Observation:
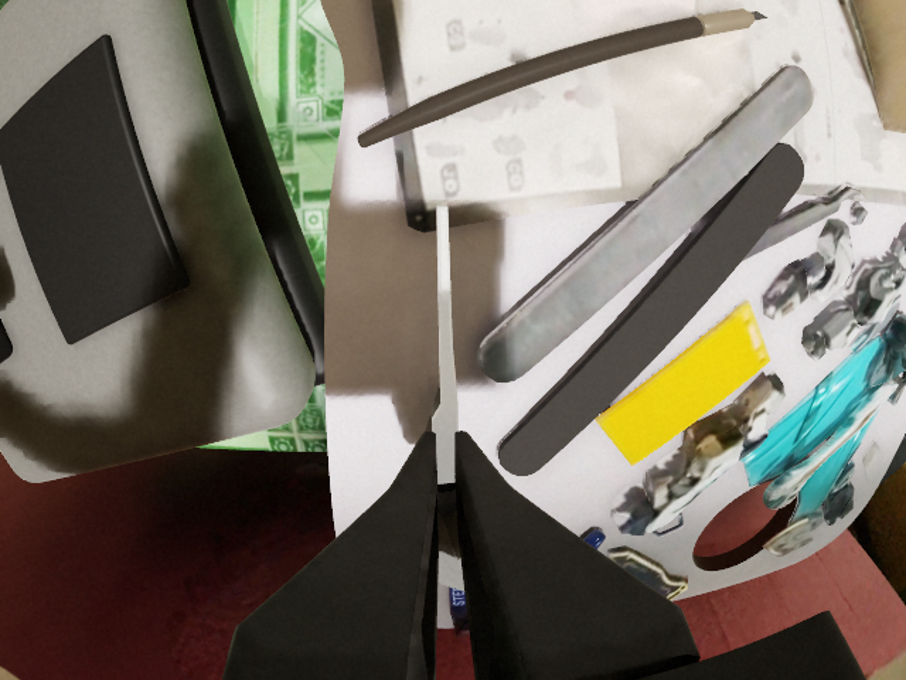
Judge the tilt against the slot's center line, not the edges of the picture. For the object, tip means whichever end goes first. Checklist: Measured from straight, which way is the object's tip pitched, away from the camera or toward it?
The tip is pitched 5° away from the camera.
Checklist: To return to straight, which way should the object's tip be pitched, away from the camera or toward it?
The tip should be pitched 5° toward the camera.
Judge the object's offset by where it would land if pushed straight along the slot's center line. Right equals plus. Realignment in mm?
-1.7 mm
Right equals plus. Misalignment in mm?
1.7 mm
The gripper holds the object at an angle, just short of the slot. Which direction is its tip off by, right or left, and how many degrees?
Left, 10 degrees
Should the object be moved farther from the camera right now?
Yes
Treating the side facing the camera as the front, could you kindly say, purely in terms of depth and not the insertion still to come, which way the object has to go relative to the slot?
Toward the back
